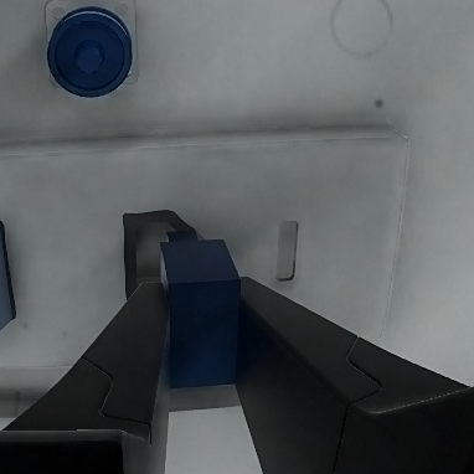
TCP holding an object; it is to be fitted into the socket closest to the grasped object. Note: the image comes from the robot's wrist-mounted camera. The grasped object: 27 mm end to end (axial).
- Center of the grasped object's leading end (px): (185, 267)
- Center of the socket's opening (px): (160, 263)
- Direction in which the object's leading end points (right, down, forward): [0.02, -0.32, 0.95]
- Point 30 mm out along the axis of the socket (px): (176, 344)
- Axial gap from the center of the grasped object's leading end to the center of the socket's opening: 1.0 mm
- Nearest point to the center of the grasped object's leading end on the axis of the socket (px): (160, 265)
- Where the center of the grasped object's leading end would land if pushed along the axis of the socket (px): (185, 265)
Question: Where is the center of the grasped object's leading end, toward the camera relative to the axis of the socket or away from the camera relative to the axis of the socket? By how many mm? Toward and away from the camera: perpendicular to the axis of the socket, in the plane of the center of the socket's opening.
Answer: Away, 1.9 mm
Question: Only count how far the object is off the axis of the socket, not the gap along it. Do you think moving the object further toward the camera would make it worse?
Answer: No
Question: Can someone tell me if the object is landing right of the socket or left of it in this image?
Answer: It's landing right of it.
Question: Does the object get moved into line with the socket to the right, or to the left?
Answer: left
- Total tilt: 1°
